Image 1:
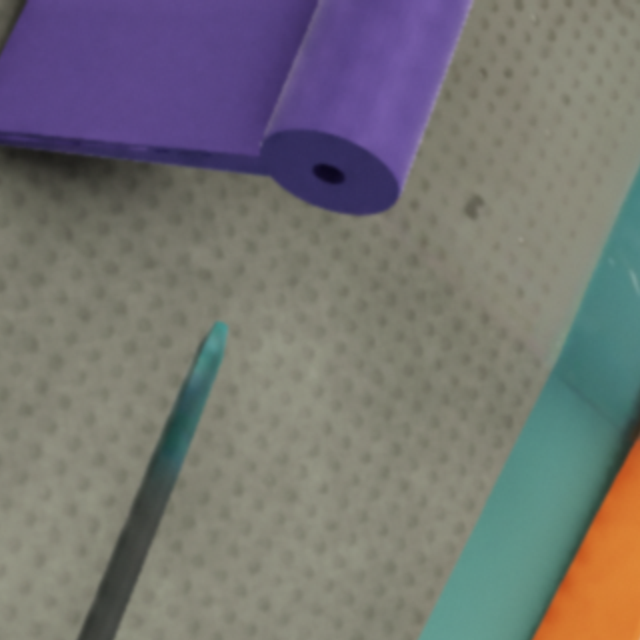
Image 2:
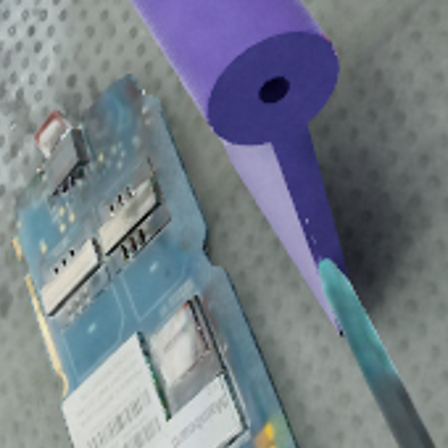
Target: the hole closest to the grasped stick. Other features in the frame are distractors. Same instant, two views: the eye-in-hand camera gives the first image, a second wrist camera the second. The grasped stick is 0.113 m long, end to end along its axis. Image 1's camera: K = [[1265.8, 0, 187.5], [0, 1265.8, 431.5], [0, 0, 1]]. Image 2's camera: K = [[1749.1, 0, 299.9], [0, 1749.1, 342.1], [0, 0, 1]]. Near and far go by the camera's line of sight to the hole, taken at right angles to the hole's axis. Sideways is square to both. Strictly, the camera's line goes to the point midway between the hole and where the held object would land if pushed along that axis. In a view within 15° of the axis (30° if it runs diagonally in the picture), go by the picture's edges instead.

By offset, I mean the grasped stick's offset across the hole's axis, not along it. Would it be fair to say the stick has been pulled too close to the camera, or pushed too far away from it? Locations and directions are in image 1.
pulled
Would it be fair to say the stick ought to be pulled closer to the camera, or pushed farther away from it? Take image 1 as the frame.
pushed
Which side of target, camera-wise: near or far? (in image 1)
Near.
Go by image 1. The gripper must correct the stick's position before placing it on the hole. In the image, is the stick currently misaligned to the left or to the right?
To the left
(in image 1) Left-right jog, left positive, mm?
-5.5 mm
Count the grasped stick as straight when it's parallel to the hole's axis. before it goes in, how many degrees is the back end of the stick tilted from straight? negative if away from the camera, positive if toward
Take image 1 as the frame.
+6°
